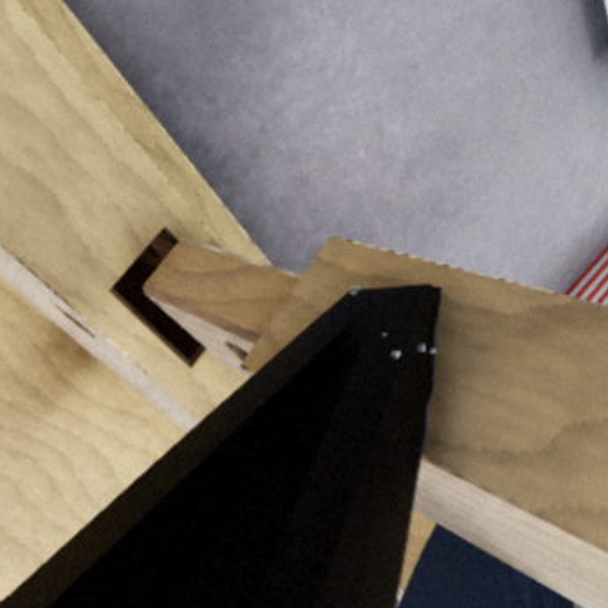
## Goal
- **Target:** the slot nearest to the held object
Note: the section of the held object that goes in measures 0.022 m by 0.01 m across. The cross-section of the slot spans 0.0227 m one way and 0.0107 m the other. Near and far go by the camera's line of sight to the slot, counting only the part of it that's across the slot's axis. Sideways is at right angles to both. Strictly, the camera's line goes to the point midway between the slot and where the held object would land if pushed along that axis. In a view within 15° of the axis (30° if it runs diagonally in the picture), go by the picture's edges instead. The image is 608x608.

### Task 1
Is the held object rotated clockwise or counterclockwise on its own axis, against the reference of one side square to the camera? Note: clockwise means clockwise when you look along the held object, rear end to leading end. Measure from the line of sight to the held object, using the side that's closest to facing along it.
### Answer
clockwise
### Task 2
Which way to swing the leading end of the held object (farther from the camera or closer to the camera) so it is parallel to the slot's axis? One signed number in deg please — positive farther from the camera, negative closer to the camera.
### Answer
-11
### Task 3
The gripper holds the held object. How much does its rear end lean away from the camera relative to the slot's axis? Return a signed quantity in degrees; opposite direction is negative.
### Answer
-11
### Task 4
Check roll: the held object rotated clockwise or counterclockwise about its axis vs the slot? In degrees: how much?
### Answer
1 deg counterclockwise
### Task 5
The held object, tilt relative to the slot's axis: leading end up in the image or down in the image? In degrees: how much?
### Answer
3 deg down
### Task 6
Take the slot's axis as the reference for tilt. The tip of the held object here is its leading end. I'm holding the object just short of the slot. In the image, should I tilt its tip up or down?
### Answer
Up
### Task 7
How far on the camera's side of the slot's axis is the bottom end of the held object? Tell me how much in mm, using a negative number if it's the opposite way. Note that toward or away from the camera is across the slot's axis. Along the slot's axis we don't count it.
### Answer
0.0
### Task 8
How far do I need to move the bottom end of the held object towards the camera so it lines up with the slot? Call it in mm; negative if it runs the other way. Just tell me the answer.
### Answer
0.0
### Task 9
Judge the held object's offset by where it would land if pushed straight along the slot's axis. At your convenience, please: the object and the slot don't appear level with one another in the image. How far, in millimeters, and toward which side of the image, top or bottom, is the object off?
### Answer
Toward the top, 1.7 mm
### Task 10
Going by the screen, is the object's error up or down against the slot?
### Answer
The error is up on the screen.
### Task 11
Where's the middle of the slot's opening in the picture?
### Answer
(178, 300)
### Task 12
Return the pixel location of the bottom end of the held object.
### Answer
(204, 301)
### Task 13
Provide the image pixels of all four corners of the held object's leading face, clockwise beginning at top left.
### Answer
(181, 233), (263, 313), (226, 367), (136, 288)
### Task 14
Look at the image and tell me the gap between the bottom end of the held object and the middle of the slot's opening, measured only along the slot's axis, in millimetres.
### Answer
5.2
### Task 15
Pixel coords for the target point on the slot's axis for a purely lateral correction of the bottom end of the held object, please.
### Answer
(198, 311)
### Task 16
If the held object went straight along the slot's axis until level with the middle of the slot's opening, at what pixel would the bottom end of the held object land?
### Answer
(184, 290)
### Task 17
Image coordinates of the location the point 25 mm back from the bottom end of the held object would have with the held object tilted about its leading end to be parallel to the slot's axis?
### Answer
(315, 363)
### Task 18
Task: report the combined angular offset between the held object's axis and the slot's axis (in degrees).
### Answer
11
